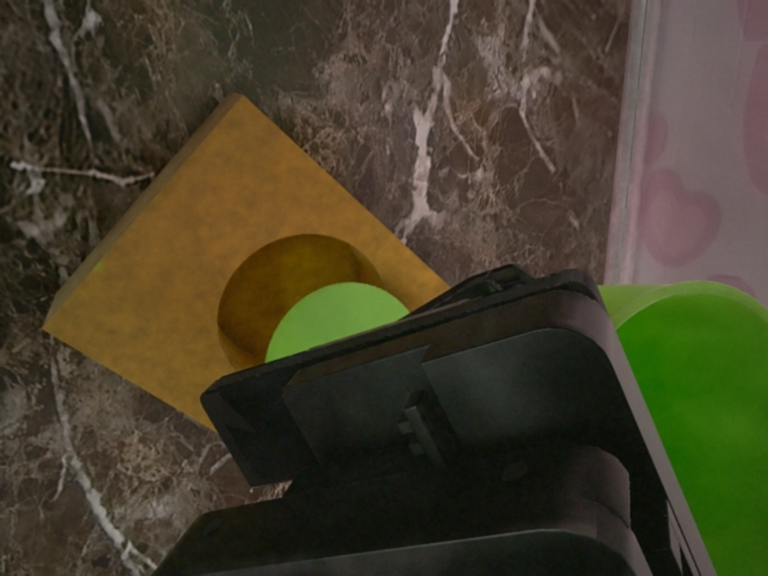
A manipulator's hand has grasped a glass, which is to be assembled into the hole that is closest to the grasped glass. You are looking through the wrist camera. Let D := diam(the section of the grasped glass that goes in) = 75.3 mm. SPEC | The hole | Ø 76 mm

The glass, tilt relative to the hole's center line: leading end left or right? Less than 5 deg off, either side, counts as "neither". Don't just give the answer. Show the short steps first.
Leading end at (349, 370)
50 mm back along its center line: (406, 390)
If it were straight, that would be at (388, 429)
The difference has a component of 19.7 px right
At about 2.65 px/mm, that's 19.7 / 2.65 = 7.4 mm
Its back end leans asin(7.4 / 50) = 9° that way, so its leading end points left
Answer: left

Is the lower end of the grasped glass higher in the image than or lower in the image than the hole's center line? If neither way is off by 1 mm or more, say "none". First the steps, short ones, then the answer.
Leading end at (349, 370), hole at (305, 317)
Gap along the axis ≈ 20.1 mm
Pushed straight in, it lands at (336, 351)
Its miss has a component of 37.5 px down in the image
Scale that way ≈ 2.04 px/mm
Offset = 37.5 / 2.04 = 18.4 mm
Answer: lower

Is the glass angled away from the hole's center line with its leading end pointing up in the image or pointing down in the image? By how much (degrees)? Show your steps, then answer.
Leading end at (349, 370)
50 mm back along its center line: (406, 390)
If it were straight, that would be at (388, 429)
The difference has a component of 32.8 px up in the image
At about 2.45 px/mm, that's 32.8 / 2.45 = 13.4 mm
Its back end leans asin(13.4 / 50) = 16° that way, so its leading end points down in the image
Answer: 16 deg down

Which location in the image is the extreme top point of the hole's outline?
(302, 234)

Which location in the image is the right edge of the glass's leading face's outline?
(423, 355)

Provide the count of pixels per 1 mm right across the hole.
2.2

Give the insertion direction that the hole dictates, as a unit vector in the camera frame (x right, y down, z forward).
[-0.34, -0.31, 0.89]

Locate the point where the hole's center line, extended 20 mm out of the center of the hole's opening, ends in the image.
(316, 334)

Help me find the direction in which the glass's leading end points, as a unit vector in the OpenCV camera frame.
[-0.46, -0.03, 0.89]

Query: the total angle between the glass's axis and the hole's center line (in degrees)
18
